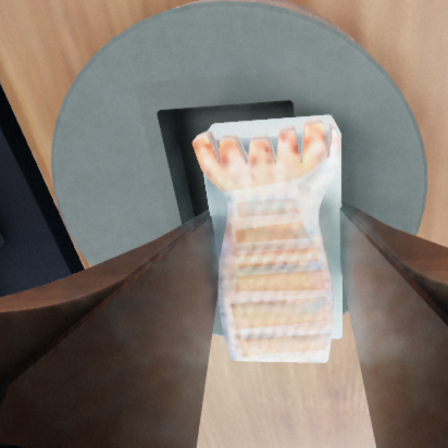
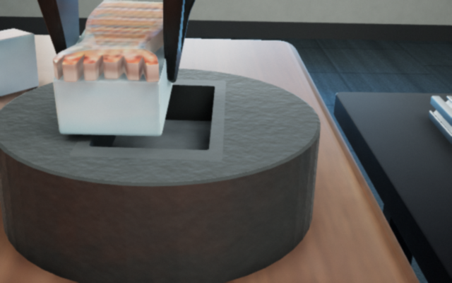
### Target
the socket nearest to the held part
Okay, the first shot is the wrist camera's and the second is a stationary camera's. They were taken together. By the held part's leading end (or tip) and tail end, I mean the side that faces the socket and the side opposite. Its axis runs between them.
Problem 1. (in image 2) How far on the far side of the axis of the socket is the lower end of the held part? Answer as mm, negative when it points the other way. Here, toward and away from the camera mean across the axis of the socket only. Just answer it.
3.5
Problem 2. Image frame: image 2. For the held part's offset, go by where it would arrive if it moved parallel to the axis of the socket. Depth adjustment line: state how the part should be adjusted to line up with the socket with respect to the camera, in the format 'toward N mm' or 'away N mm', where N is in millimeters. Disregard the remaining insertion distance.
toward 3.5 mm
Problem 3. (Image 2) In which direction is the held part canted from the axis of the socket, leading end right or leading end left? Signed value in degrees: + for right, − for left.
1
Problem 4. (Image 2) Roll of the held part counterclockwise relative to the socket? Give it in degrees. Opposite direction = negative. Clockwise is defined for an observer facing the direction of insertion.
0
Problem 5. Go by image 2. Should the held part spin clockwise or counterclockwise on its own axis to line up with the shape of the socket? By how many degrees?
0°
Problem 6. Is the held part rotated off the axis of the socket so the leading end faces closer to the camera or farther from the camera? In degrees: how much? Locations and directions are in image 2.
6° farther
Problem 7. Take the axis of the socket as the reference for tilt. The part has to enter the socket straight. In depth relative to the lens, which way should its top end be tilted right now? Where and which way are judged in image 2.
Away from the lens
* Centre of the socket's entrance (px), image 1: (238, 209)
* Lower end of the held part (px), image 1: (279, 219)
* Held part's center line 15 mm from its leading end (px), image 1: (278, 240)
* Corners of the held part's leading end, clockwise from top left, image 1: (211, 122), (332, 113), (335, 298), (236, 303)
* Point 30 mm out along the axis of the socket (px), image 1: (227, 261)
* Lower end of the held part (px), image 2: (124, 96)
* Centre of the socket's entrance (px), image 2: (160, 112)
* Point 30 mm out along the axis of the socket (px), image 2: (159, 38)
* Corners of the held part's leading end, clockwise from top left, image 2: (95, 64), (177, 66), (161, 137), (58, 135)
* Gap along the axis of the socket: 5.6 mm
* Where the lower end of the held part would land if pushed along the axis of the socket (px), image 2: (125, 109)
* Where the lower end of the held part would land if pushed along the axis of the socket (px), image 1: (279, 210)
